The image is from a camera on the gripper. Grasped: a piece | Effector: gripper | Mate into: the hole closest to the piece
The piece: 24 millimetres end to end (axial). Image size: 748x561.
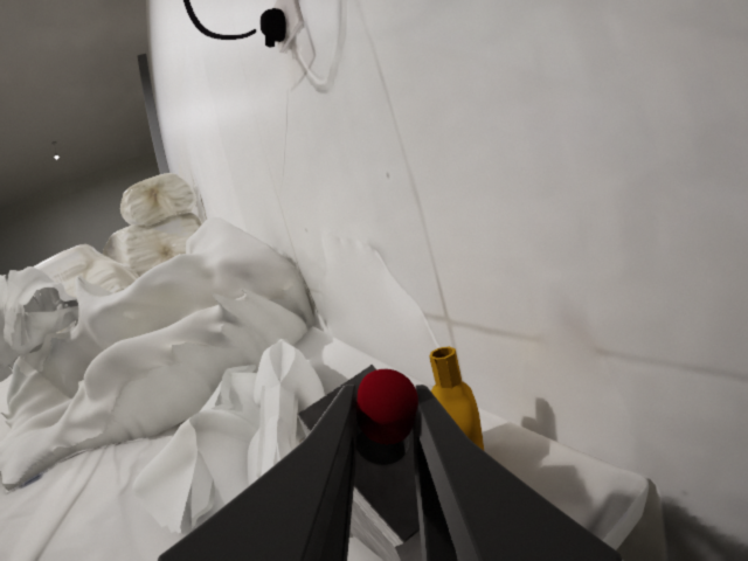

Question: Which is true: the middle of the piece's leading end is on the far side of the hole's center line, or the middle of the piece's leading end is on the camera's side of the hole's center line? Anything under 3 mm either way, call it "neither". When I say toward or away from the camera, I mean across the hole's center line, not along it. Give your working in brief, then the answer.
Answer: Leading end at x=385, y=416, hole at x=380, y=438
Gap along the axis ≈ 18.0 mm
Pushed straight in, it lands at x=382, y=435
Its miss has a component of 3.6 px away from the camera
Scale that way ≈ 2.69 px/mm
Offset = 3.6 / 2.69 = 1.3 mm
=> neither
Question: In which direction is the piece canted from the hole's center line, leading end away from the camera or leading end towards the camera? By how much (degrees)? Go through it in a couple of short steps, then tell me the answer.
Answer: If it were straight, the piece would be seen about 22° from end-on
It's seen about 14° from end-on
Its rear end leans 22 - 14 = 8° towards the camera, so its leading end points away from the camera
=> Away, 8 deg
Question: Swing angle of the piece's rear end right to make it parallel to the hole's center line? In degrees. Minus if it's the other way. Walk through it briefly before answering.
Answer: Leading end at x=385, y=416
20 mm back along its center line: x=393, y=399
If it were straight, that would be at x=389, y=388
The difference has a component of 5.3 px right
At about 3.9 px/mm, that's 5.3 / 3.9 = 1.4 mm
Its rear end leans asin(1.4 / 20) = 4° that way, so its leading end points left
=> -4
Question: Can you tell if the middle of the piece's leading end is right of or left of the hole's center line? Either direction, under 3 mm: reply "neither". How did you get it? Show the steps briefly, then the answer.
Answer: Leading end at x=385, y=416, hole at x=380, y=438
Gap along the axis ≈ 18.0 mm
Pushed straight in, it lands at x=382, y=435
Its miss has a component of 0.7 px right
Scale that way ≈ 2.91 px/mm
Offset = 0.7 / 2.91 = 0.2 mm
=> neither
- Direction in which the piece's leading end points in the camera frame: [-0.08, 0.55, 0.83]
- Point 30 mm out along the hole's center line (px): x=385, y=405
